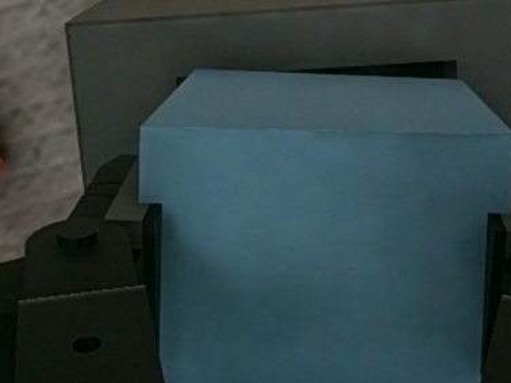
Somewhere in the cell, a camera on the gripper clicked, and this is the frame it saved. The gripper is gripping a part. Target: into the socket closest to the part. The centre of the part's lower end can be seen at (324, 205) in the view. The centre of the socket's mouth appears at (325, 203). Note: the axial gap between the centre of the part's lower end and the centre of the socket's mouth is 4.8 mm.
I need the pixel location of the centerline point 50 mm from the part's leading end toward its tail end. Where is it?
(322, 309)
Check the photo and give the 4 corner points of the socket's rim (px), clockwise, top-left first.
(175, 77), (456, 58), (468, 322), (201, 342)
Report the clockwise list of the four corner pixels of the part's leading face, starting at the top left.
(194, 68), (461, 77), (449, 338), (188, 331)
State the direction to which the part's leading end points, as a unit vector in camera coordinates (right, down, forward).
[-0.02, -0.08, 1.00]
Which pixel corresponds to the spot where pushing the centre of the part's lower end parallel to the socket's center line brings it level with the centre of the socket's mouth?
(324, 196)
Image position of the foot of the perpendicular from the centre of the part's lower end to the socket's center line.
(325, 212)
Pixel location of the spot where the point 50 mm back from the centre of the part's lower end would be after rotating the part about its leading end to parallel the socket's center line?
(324, 337)
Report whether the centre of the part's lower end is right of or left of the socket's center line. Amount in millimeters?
Left, 0.3 mm
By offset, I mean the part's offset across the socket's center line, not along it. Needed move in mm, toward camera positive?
-1.3 mm
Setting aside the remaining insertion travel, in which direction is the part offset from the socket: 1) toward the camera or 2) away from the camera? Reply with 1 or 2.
1
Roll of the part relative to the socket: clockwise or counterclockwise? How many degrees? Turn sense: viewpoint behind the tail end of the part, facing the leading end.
Clockwise, 6 degrees
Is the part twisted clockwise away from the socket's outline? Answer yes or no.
Yes
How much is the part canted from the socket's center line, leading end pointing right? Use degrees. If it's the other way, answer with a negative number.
0
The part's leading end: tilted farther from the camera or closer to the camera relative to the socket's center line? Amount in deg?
Farther, 5 degrees
